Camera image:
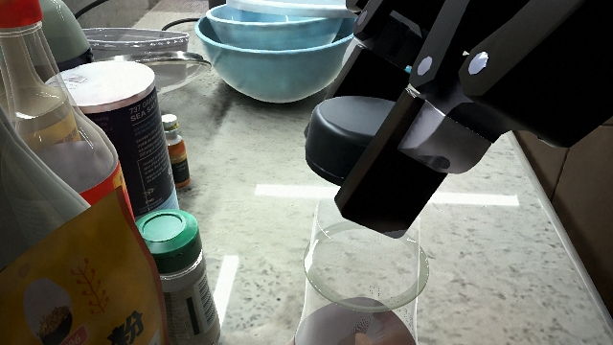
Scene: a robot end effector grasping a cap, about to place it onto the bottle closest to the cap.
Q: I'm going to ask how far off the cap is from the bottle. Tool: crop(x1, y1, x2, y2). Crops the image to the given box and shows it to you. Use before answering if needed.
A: crop(280, 90, 470, 280)
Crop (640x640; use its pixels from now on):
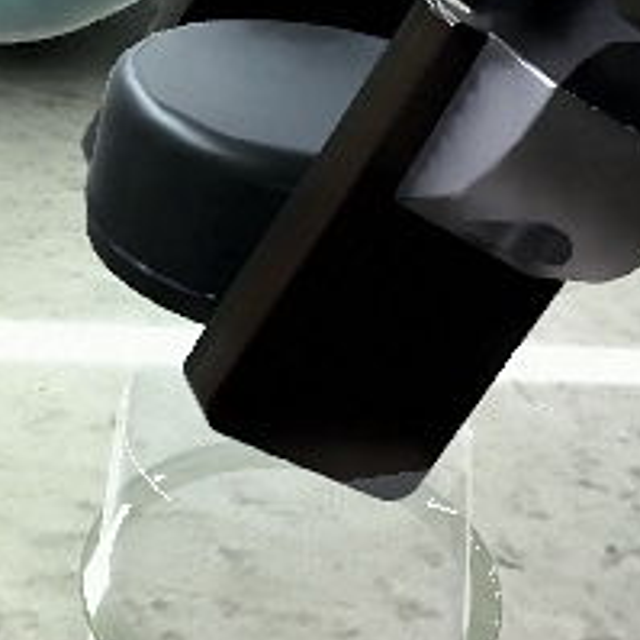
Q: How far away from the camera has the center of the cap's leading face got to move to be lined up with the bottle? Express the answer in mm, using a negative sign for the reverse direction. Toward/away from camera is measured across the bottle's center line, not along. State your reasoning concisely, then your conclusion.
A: Leading end at (291, 247), bottle at (293, 415)
Gap along the axis ≈ 5.2 mm
Pushed straight on, it lands at (288, 293)
Its miss has a component of 120.9 px away from the camera
Scale that way ≈ 6.55 px/mm
Offset = 120.9 / 6.55 = 18.5 mm
Answer: -18.5
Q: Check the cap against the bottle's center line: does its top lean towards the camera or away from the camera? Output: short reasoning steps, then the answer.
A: If it were straight, the cap would be seen about 57° from end-on
It's seen about 65° from end-on
Its top leans 65 - 57 = 8° away from the camera, so its leading end points towards the camera
Answer: away
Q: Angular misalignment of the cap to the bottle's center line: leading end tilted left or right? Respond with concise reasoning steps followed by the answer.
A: Leading end at (291, 247)
10 mm back along its center line: (310, 150)
If it were straight, that would be at (298, 155)
The difference has a component of 11.4 px right
At about 11.04 px/mm, that's 11.4 / 11.04 = 1.0 mm
Its top leans asin(1.0 / 10) = 6° that way, so its leading end points left
Answer: left
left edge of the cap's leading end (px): (84, 213)
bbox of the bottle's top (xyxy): [117, 313, 473, 538]
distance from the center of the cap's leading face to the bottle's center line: 18.5 mm
